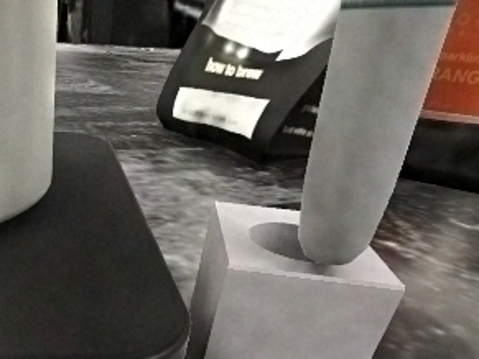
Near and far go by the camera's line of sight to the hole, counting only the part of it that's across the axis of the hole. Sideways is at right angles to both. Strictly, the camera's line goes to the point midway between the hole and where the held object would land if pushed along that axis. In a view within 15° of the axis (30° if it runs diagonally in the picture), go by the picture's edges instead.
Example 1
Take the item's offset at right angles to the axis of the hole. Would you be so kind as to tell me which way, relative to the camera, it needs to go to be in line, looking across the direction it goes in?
Away from the camera
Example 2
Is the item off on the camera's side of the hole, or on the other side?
the camera's side
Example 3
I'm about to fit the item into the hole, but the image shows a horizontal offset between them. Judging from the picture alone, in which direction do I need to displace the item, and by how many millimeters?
Left, 5 mm.
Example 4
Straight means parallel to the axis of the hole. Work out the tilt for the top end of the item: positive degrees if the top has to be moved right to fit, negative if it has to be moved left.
+5°
